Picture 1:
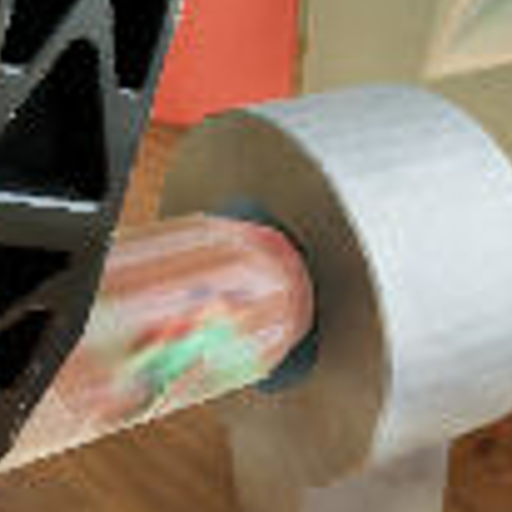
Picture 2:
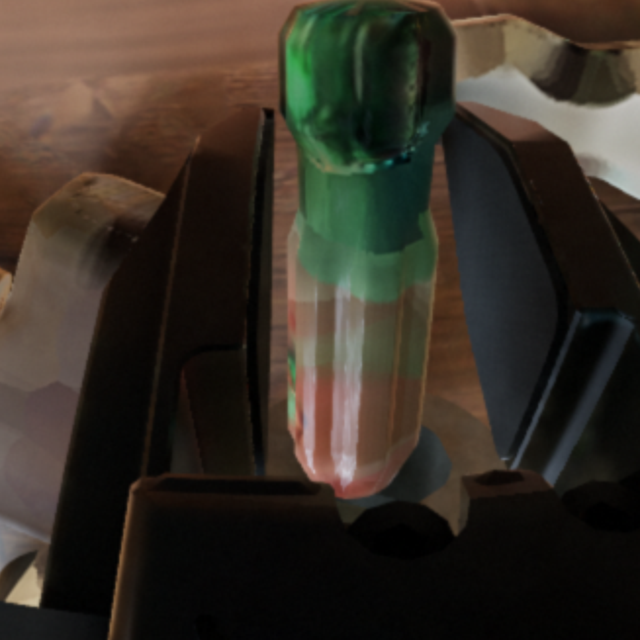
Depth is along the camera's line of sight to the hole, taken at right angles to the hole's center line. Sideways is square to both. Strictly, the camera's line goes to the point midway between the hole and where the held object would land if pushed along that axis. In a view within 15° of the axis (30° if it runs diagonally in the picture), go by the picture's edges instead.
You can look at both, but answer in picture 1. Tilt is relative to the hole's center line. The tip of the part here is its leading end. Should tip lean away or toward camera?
toward
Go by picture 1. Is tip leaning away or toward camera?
away
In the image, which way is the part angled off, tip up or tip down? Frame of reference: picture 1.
Tip up
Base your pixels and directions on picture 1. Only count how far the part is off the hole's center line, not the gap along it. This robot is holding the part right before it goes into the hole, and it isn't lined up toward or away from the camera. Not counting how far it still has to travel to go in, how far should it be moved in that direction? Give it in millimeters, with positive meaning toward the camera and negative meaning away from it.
-7 mm
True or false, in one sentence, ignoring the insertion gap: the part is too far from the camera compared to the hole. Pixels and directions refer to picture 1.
False, it is not too far from the camera.
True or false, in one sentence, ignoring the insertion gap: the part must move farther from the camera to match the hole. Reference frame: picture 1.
True, it must move farther from the camera.
